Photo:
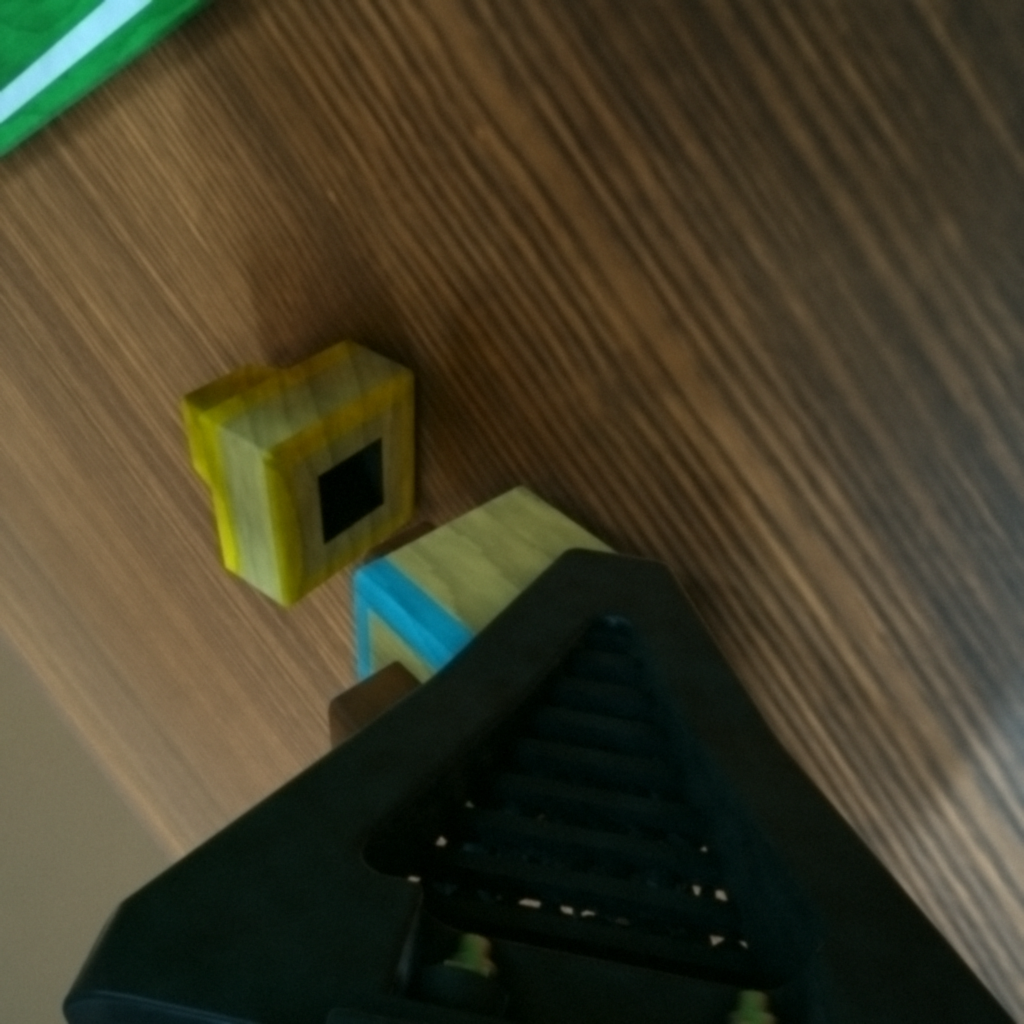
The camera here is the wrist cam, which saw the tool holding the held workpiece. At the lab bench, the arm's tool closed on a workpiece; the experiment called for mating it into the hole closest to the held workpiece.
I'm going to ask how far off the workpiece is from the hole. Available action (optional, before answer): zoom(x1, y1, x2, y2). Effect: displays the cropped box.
zoom(240, 370, 530, 660)
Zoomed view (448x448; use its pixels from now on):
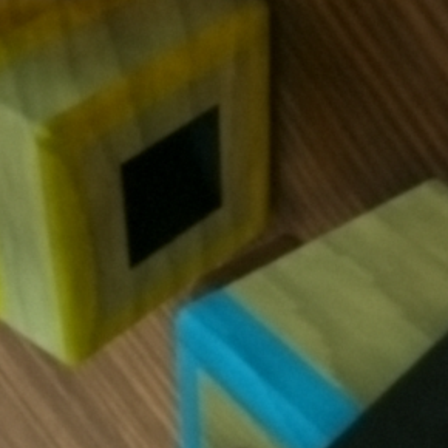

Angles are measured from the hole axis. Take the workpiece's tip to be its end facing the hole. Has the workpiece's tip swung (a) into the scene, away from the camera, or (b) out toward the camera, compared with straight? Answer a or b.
a

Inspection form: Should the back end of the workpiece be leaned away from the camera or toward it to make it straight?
The back end should be leaned 7° away from the camera.

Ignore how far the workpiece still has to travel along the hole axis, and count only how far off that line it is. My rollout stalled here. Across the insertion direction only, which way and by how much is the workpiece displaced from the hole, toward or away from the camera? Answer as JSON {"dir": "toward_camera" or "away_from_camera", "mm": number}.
{"dir": "away_from_camera", "mm": 5}

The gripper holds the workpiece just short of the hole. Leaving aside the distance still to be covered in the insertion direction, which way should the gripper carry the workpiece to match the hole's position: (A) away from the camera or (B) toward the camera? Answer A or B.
B

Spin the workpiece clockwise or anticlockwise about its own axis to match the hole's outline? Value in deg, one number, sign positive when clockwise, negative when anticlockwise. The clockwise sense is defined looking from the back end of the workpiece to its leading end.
-1

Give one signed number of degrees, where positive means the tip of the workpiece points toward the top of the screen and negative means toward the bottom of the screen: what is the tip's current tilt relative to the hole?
8

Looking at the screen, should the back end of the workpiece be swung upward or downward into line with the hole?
upward
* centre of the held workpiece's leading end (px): (237, 295)
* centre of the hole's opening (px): (174, 187)
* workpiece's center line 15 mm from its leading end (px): (331, 376)
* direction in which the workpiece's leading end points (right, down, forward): [-0.68, -0.50, 0.53]
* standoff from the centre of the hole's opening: 10 mm
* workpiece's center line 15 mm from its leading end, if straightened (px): (349, 363)
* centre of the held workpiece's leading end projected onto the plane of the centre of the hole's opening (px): (165, 251)
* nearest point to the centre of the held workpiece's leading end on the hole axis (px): (248, 229)
